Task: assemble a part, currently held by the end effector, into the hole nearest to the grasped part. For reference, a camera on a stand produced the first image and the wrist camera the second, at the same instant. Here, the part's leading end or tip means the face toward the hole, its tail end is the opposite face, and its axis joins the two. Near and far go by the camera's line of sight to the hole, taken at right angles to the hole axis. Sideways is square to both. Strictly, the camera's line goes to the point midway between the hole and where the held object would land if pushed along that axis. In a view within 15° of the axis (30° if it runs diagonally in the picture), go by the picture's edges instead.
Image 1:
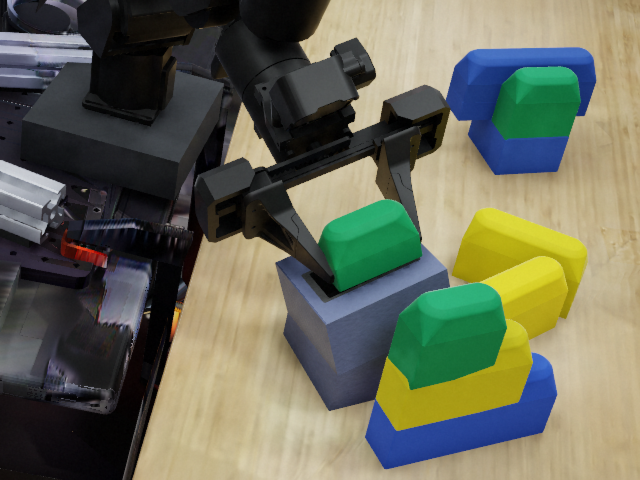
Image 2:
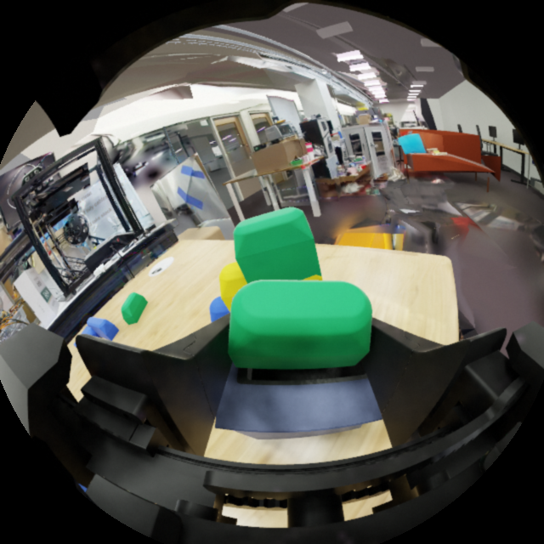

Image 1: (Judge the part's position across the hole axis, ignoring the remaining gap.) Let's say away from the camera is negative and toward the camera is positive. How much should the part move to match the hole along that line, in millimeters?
-2.1 mm
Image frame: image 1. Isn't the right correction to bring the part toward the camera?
No
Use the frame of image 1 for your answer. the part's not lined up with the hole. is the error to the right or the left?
to the right
